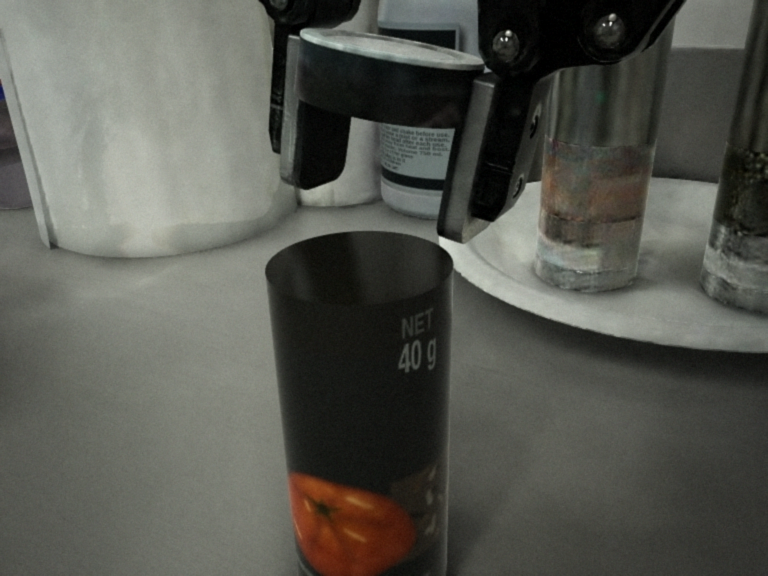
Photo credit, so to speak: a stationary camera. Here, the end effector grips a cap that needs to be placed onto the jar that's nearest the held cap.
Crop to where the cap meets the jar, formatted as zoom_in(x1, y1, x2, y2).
zoom_in(170, 40, 540, 410)
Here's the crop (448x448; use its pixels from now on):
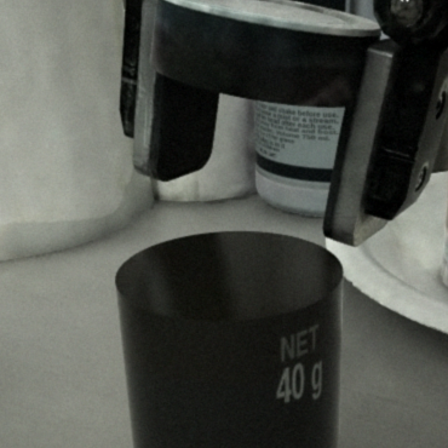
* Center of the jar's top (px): (229, 270)
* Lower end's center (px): (259, 78)
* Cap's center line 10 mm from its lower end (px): (268, 22)
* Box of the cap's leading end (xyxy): [150, 54, 366, 107]
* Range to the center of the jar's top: 14.4 cm
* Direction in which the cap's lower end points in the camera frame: [-0.16, 0.89, 0.42]
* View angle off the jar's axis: 67.0°

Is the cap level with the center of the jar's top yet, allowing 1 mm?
No
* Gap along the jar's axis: 29.4 mm
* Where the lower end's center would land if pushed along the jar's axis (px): (262, 228)
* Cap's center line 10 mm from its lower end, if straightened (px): (258, 21)

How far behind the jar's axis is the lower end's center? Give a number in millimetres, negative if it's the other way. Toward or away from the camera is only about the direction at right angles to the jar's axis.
+20.5
